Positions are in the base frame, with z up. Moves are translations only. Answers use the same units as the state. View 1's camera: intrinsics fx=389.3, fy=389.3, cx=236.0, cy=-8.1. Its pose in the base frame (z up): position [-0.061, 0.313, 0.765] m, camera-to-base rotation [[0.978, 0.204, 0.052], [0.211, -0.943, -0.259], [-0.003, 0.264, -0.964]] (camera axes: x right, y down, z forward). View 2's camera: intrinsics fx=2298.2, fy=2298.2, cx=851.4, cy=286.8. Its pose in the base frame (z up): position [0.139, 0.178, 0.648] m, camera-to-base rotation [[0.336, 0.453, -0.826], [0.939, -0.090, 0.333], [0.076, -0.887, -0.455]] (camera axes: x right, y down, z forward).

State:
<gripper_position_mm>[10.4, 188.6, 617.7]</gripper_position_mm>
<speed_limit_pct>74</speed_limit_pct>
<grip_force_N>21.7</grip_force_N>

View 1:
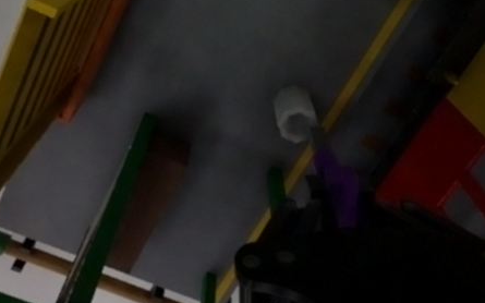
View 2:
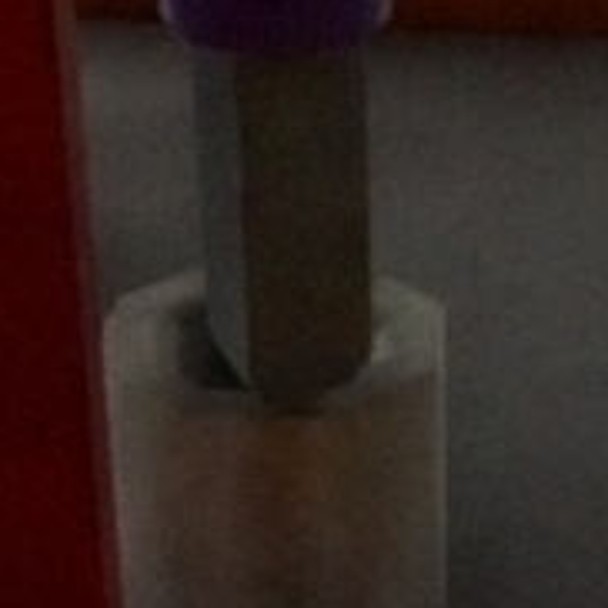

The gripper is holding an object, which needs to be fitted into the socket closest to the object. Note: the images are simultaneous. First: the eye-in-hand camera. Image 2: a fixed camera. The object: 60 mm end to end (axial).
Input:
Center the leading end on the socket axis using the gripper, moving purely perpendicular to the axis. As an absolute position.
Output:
[0.7, 188.6, 617.7]
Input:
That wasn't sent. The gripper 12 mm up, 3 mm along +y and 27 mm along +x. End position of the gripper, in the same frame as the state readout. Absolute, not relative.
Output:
[37.4, 191.6, 629.7]
